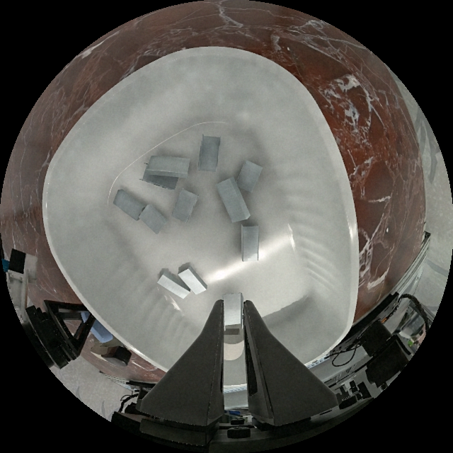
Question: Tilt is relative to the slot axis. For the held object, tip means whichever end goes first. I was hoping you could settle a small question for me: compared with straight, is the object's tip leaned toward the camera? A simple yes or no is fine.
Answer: Yes

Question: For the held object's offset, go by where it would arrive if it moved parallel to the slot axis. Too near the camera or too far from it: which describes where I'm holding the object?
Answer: Too near the camera.

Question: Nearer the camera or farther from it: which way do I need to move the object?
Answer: Farther from it.

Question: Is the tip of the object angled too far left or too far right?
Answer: Too far right

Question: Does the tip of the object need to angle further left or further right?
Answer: Further left
